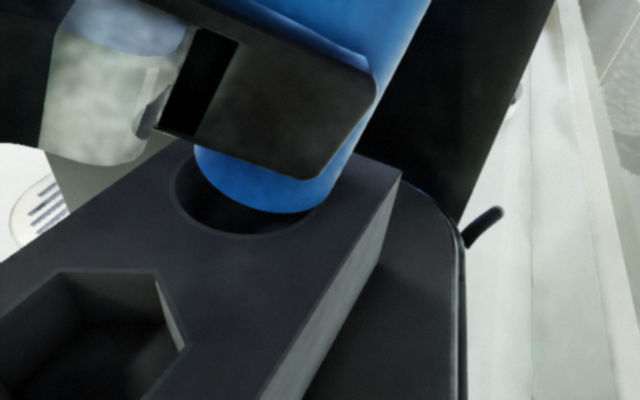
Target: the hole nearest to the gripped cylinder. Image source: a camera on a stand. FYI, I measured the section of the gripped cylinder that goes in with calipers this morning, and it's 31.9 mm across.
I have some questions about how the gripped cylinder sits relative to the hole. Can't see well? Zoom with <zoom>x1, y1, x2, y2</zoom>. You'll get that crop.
<zoom>40, 0, 410, 370</zoom>
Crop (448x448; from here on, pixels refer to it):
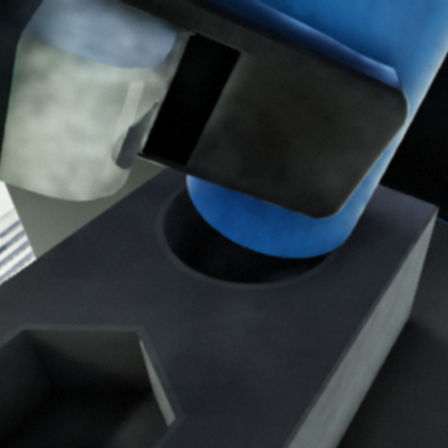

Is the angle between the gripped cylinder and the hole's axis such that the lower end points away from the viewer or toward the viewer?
away

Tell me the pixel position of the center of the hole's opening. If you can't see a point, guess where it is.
[253, 220]

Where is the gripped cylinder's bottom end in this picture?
[273, 195]

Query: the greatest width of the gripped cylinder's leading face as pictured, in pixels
174 px

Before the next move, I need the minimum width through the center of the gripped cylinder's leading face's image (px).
108 px

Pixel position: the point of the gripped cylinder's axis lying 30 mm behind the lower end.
[325, 45]

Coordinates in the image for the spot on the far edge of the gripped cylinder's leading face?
[273, 145]

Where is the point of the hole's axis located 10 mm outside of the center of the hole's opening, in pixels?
[252, 177]

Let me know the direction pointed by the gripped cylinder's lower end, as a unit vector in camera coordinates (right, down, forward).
[-0.33, 0.68, 0.65]

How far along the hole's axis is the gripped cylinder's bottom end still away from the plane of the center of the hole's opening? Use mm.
6.4 mm

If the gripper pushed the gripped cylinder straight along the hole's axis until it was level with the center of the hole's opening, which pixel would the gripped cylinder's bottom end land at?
[273, 222]
